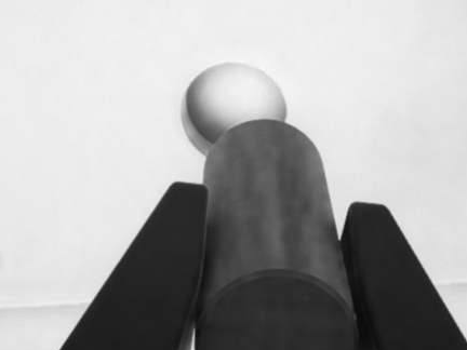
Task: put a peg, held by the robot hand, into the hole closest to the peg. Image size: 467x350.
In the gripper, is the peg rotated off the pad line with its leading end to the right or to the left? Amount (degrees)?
0°
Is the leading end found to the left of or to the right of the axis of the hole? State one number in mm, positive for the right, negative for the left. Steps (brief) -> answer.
Leading end at (263, 176), hole at (233, 114)
Gap along the axis ≈ 39.2 mm
Pushed straight in, it lands at (276, 96)
Its miss has a component of 38.0 px to the right
Scale that way ≈ 6.18 px/mm
Offset = 38.0 / 6.18 = 6.1 mm
Answer: 6.1
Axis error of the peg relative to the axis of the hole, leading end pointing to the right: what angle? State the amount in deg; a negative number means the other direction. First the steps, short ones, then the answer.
Leading end at (263, 176)
30 mm back along its center line: (270, 267)
If it were straight, that would be at (249, 264)
The difference has a component of 21.3 px to the right
At about 9.0 px/mm, that's 21.3 / 9.0 = 2.4 mm
Its rear end leans asin(2.4 / 30) = 5° that way, so its leading end points to the left
Answer: -5
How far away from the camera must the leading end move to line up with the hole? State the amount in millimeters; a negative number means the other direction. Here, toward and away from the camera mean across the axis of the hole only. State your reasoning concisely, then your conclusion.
Leading end at (263, 176), hole at (233, 114)
Gap along the axis ≈ 39.2 mm
Pushed straight in, it lands at (276, 96)
Its miss has a component of 26.3 px nearer to the camera
Scale that way ≈ 5.97 px/mm
Offset = 26.3 / 5.97 = 4.4 mm
Answer: 4.4
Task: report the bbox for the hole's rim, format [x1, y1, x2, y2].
[180, 61, 286, 164]
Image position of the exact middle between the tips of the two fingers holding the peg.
(260, 223)
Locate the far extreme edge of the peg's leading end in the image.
(251, 231)
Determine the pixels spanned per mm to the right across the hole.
6.2
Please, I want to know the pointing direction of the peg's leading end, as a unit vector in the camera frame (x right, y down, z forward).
[-0.02, -0.40, 0.92]
